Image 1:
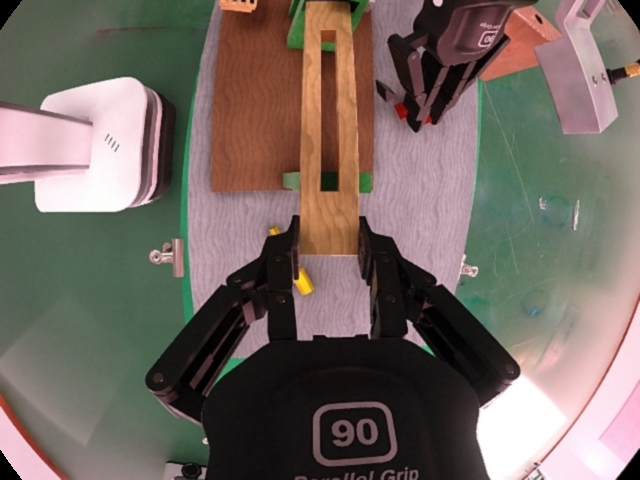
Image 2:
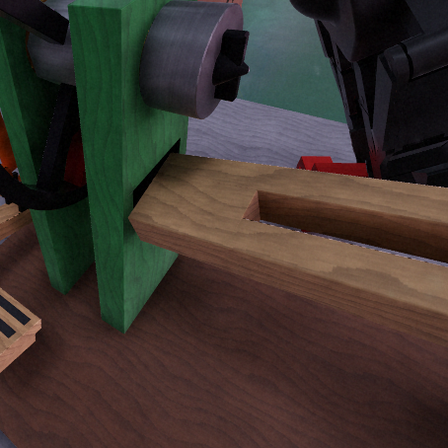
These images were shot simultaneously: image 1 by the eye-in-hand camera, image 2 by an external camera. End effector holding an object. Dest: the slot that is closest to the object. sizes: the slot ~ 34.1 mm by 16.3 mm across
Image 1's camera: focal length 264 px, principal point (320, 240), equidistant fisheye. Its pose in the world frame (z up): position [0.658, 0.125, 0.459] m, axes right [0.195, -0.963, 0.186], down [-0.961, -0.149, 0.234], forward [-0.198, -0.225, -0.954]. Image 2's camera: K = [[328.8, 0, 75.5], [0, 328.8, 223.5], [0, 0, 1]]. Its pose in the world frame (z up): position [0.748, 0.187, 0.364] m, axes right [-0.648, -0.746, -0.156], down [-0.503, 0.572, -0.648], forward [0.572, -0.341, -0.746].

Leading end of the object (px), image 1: (327, 7)
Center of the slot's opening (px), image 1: (335, 4)
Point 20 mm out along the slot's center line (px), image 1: (335, 22)
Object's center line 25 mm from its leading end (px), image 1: (327, 26)
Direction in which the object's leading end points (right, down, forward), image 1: [0.00, -1.00, -0.02]
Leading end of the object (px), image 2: (154, 196)
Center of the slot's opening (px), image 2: (157, 179)
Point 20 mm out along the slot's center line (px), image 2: (206, 197)
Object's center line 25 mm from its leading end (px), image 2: (216, 210)
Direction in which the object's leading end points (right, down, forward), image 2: [-0.70, -0.26, 0.66]
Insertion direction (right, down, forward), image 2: [-0.77, -0.39, 0.50]
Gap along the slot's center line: 2.1 mm
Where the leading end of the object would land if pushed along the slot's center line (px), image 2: (150, 194)
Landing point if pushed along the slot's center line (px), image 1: (327, 5)
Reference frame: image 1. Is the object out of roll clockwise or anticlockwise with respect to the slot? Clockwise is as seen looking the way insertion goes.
Anticlockwise
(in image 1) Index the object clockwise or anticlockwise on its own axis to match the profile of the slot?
Clockwise
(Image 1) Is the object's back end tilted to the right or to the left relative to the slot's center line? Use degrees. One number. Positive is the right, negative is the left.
1
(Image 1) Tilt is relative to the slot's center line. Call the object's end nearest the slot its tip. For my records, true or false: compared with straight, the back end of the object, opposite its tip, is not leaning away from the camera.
True
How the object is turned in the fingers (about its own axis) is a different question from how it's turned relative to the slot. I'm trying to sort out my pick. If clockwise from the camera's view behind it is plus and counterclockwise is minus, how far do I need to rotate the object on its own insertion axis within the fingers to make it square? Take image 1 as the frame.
2°
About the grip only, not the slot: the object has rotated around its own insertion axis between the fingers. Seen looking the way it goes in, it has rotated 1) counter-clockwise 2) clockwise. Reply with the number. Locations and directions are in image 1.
1
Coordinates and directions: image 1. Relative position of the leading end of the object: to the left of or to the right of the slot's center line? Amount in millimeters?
Left, 6.4 mm
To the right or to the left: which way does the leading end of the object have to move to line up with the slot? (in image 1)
Right
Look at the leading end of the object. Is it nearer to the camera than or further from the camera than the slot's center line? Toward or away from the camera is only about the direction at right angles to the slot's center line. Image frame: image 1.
Further
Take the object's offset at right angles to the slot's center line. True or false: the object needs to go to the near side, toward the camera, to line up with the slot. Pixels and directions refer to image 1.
True
